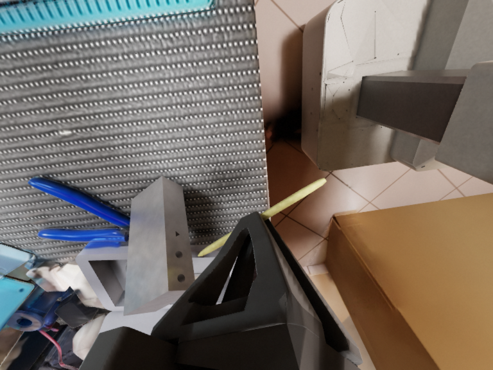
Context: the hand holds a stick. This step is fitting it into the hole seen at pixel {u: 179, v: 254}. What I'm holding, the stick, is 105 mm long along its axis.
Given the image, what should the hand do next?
Shift the stick 8.2 mm toward the top of the picture and 2.6 mm nearer to the camera. Then slide it straight in.
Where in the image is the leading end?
x=198, y=255
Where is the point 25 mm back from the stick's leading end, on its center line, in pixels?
x=224, y=240
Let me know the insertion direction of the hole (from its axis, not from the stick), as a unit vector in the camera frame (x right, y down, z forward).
[-0.81, 0.53, 0.26]
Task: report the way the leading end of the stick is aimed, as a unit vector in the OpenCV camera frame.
[-0.80, 0.54, 0.25]
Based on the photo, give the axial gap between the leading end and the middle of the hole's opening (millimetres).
12.9
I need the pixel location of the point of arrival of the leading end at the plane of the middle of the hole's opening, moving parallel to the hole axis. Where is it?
x=186, y=263
